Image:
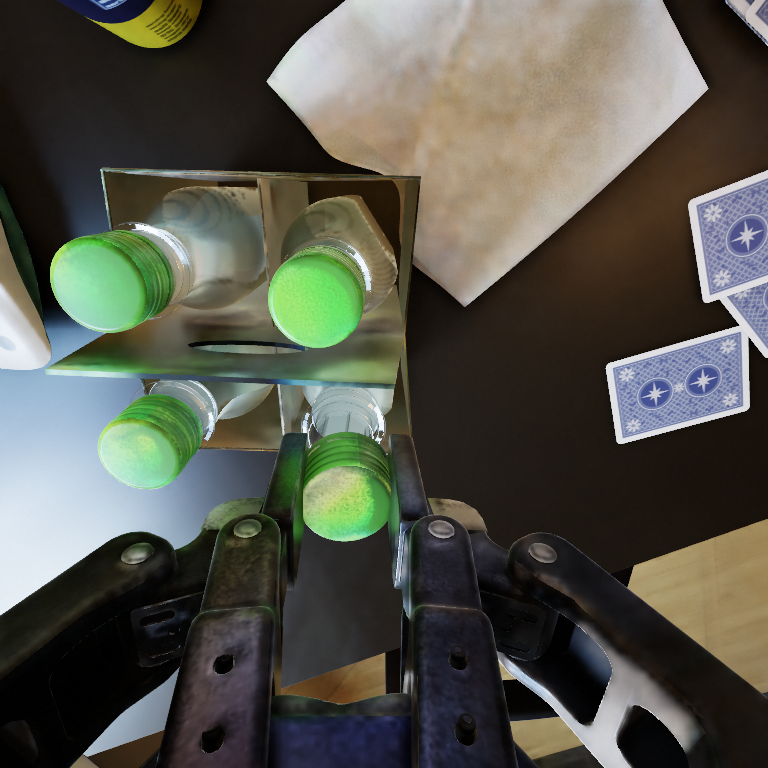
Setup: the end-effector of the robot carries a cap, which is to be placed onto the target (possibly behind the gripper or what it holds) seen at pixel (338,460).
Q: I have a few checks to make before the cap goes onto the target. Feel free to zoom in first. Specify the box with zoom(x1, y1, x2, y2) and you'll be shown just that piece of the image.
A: zoom(230, 360, 390, 520)
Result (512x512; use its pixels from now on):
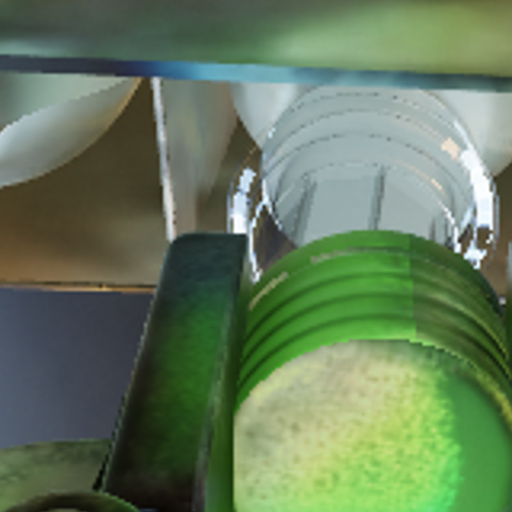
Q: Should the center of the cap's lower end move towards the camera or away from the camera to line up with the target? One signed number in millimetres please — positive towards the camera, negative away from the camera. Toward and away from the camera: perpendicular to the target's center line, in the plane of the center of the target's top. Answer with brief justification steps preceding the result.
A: Leading end at (371, 346), target at (346, 320)
Gap along the axis ≈ 4.9 mm
Pushed straight on, it lands at (374, 318)
Its miss has a component of 5.2 px towards the camera
Scale that way ≈ 8.92 px/mm
Offset = 5.2 / 8.92 = 0.6 mm
Answer: -0.6
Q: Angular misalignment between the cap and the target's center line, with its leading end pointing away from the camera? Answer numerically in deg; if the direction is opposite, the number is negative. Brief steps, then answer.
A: Leading end at (371, 346)
10 mm back along its center line: (372, 412)
If it were straight, that would be at (362, 410)
The difference has a component of 1.3 px away from the camera
At about 9.59 px/mm, that's 1.3 / 9.59 = 0.1 mm
Its rear end leans asin(0.1 / 10) = 1° that way, so its leading end points towards the camera
Answer: -1
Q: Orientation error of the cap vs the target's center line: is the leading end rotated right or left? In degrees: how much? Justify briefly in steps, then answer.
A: Leading end at (371, 346)
10 mm back along its center line: (372, 412)
If it were straight, that would be at (362, 410)
The difference has a component of 10.5 px right
At about 11.51 px/mm, that's 10.5 / 11.51 = 0.9 mm
Its rear end leans asin(0.9 / 10) = 5° that way, so its leading end points left
Answer: Left, 5 degrees
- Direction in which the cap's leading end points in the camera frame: [-0.09, -0.41, 0.91]
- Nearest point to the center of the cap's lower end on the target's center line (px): (342, 348)
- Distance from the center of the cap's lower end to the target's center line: 2.7 mm
